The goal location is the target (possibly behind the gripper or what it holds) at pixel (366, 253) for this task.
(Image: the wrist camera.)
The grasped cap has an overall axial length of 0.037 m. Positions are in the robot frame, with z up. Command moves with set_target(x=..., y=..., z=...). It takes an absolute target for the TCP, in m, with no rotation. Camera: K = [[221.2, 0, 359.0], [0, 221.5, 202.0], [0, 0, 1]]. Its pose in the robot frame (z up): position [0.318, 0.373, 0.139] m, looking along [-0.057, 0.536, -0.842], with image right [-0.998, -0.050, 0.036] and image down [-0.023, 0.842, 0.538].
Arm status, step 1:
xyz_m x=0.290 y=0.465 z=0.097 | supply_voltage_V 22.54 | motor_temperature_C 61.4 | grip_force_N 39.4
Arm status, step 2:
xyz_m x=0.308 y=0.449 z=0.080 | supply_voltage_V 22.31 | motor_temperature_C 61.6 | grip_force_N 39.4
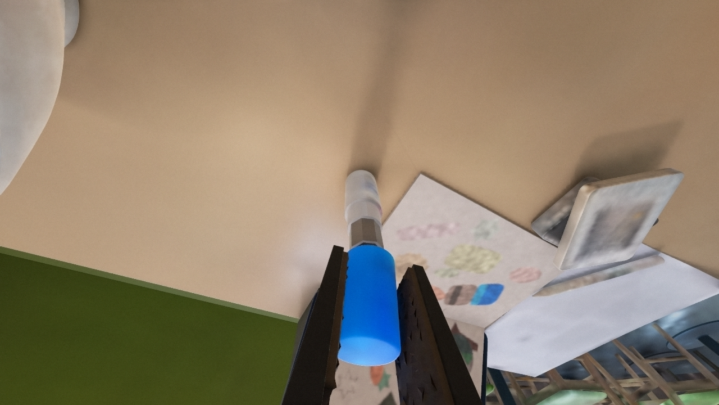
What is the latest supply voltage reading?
22.31 V
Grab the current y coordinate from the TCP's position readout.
0.449
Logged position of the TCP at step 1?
x=0.290 y=0.465 z=0.097
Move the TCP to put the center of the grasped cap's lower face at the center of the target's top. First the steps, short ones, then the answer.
Now at x=0.308 y=0.449 z=0.080
Move by x=0.000 y=0.007 z=-0.013
x: 0.308 + 0.000 = 0.308
y: 0.449 + 0.007 = 0.456
z: 0.080 - 0.013 = 0.067
=> set_target(x=0.308, y=0.456, z=0.067)
